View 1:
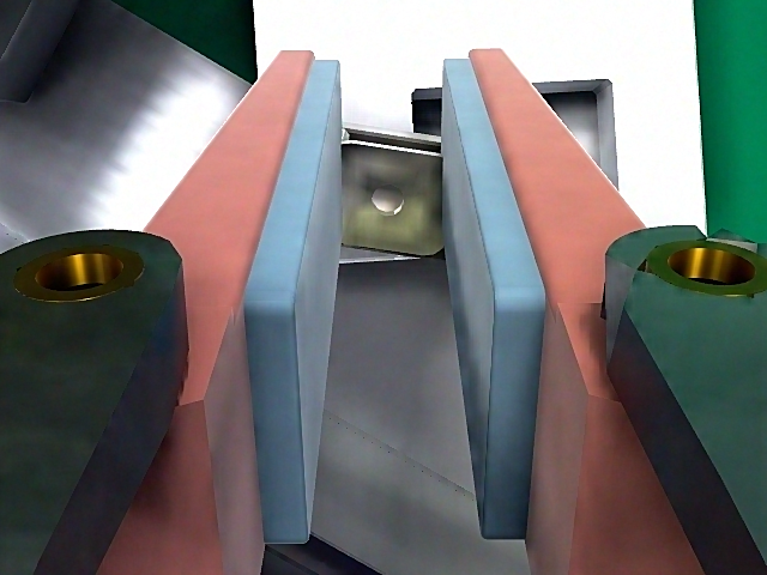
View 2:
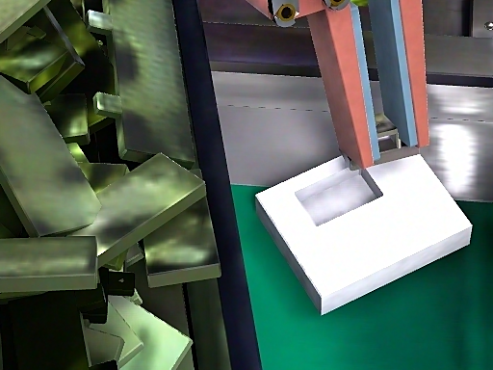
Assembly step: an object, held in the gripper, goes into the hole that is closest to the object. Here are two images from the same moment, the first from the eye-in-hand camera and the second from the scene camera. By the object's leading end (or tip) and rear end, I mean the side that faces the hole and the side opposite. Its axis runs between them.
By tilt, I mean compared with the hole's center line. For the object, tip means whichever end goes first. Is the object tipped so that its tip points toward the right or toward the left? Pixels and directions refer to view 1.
Its tip points toward the right.

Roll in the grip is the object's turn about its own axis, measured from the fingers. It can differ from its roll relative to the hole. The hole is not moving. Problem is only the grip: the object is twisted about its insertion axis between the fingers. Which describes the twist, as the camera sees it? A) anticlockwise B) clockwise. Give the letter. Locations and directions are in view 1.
B

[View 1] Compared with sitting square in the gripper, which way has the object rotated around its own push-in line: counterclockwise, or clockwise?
It has rotated clockwise, by 9.0 degrees.

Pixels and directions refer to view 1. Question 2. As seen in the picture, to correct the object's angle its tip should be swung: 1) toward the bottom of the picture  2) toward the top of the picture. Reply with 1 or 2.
1

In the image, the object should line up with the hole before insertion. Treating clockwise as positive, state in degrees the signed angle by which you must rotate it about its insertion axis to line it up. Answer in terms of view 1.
-11.8°

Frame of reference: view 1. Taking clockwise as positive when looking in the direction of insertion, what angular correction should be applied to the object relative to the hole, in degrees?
-11.8°

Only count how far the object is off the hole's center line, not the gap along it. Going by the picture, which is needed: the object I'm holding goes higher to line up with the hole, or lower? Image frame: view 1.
higher

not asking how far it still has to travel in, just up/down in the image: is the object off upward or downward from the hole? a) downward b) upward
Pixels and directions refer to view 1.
a

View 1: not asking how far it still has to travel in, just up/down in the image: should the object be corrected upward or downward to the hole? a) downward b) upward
b

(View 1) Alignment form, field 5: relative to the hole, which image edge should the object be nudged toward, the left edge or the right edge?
Right edge
